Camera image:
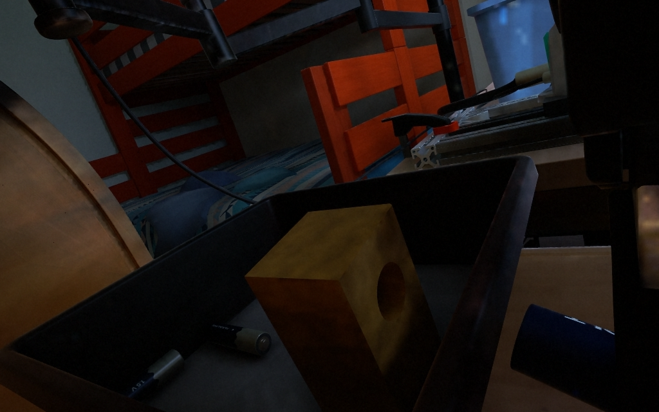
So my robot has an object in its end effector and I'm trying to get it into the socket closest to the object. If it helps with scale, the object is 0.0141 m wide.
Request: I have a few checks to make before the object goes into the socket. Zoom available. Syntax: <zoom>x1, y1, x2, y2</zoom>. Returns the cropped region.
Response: <zoom>319, 72, 659, 412</zoom>
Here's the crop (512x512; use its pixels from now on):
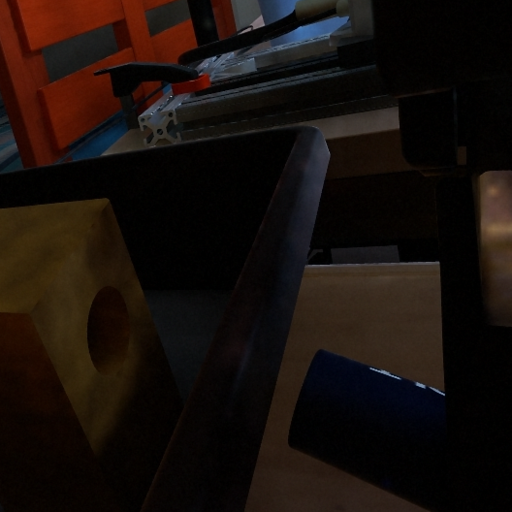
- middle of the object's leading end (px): (303, 396)
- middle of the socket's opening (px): (109, 330)

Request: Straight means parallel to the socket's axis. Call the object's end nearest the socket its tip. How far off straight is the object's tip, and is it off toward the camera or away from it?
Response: 5°, toward the camera

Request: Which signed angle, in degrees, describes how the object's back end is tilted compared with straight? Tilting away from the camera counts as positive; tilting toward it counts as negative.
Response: +5°

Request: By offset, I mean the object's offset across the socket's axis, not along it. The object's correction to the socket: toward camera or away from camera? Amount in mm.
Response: Toward camera, 2.6 mm.
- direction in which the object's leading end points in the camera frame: [-0.78, -0.24, 0.58]
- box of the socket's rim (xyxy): [87, 286, 129, 377]
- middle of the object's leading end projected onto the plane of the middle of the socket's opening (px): (115, 375)

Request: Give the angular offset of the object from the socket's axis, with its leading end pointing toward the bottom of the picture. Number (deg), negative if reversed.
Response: -18

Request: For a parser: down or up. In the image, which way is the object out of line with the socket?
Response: down

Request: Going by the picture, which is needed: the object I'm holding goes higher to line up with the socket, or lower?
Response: higher
